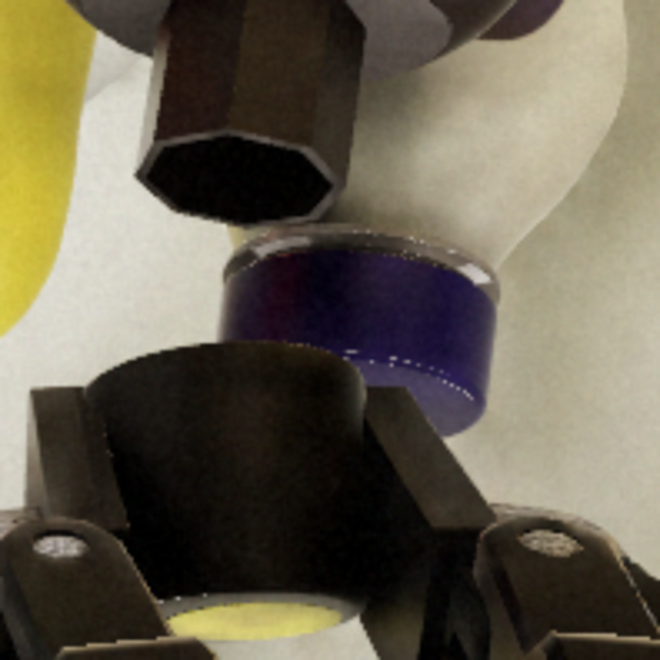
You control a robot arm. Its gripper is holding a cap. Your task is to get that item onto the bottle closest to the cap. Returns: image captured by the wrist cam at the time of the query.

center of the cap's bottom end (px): (219, 393)
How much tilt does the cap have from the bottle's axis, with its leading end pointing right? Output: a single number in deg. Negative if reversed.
-11
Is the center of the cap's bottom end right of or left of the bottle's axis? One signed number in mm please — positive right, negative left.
1
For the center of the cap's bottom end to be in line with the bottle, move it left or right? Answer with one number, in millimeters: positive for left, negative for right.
1
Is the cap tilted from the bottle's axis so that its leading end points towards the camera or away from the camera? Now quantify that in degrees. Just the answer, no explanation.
away, 1°
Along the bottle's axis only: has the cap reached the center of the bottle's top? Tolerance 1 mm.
no
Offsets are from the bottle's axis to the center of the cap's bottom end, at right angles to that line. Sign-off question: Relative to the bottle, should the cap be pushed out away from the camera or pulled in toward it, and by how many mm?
Out away from the camera, 8 mm
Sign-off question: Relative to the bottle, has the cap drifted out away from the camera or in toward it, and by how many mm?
In toward the camera, 8 mm
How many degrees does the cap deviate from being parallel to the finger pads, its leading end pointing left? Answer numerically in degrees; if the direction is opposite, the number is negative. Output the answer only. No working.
0
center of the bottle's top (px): (238, 182)
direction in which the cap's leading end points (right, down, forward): [-0.01, -0.95, 0.31]
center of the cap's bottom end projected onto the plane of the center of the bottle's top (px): (254, 151)
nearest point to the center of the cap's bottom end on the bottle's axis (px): (203, 414)
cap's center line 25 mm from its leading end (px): (234, 608)
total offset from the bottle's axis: 8 mm
